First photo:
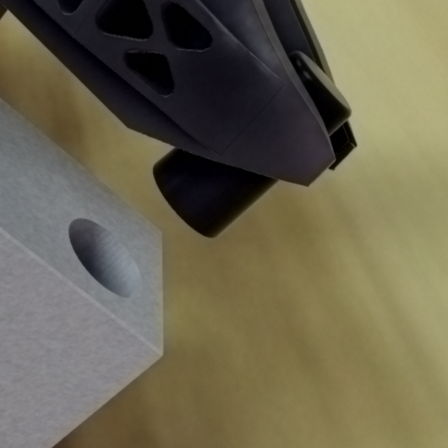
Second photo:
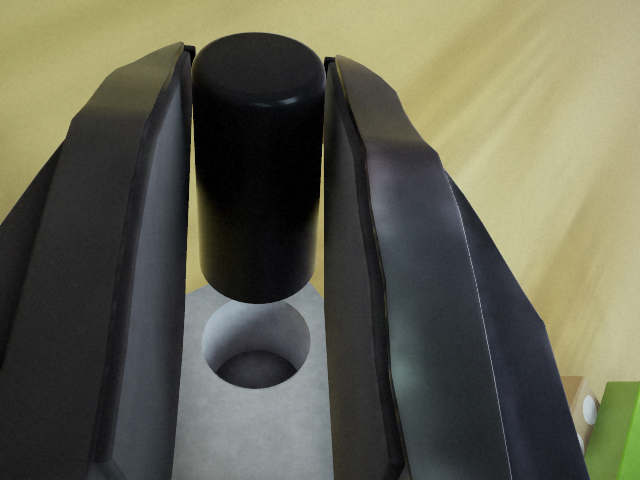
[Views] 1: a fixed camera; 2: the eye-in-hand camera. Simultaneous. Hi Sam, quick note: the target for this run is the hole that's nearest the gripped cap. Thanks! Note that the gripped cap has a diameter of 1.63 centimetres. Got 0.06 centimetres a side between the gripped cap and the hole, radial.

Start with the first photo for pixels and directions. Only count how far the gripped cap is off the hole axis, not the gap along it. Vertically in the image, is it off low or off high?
Low
